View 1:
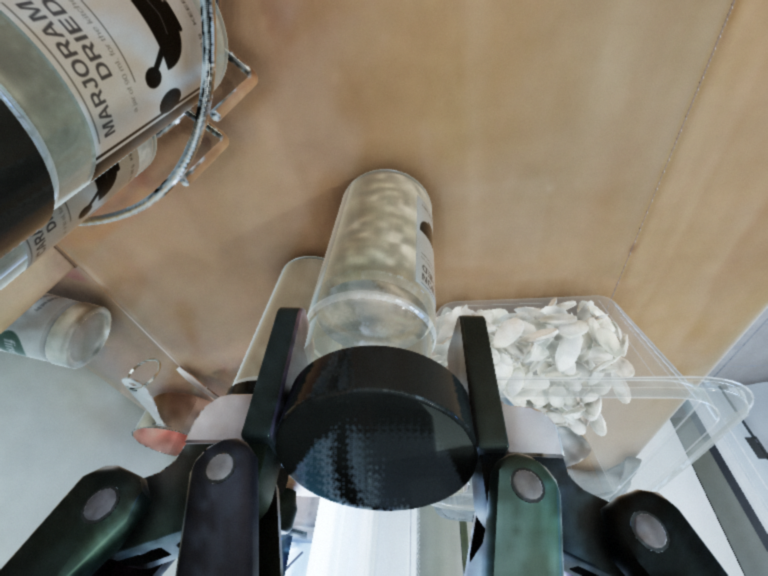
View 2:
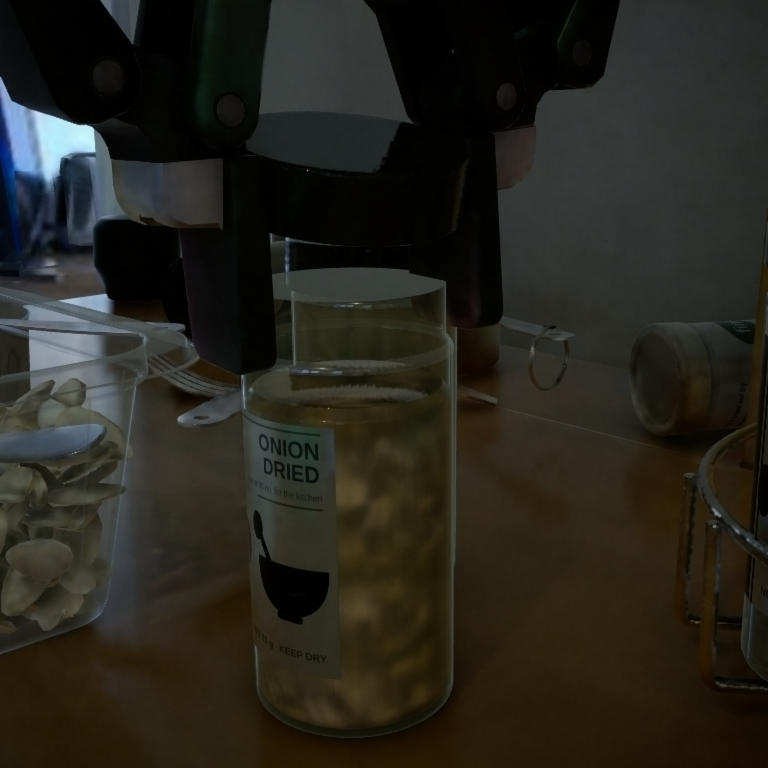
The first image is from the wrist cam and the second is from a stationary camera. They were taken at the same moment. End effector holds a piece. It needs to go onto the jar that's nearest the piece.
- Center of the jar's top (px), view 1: (365, 373)
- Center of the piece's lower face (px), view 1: (379, 412)
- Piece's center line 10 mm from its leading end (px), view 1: (375, 450)
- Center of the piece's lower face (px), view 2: (340, 206)
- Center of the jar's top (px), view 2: (345, 282)
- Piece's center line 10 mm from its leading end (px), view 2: (345, 153)
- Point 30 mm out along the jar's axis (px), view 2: (342, 124)
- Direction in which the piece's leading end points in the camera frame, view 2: [-0.10, 0.90, 0.43]
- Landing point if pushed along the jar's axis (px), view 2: (342, 291)
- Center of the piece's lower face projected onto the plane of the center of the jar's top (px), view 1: (384, 359)
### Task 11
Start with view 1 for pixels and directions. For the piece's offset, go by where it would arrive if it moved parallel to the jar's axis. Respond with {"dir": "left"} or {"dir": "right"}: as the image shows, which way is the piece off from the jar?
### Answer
{"dir": "right"}
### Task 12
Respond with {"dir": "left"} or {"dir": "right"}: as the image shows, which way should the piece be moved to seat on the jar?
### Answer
{"dir": "left"}
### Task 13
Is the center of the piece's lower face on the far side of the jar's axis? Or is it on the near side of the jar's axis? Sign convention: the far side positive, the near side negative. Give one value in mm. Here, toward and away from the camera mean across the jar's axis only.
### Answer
-8
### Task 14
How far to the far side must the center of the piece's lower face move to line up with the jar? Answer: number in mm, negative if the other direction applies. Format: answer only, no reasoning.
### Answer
8
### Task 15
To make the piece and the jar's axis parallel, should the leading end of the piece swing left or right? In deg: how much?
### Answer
0°
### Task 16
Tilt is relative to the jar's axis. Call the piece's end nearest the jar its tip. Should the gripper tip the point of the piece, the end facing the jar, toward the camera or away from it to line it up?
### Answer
Toward the camera
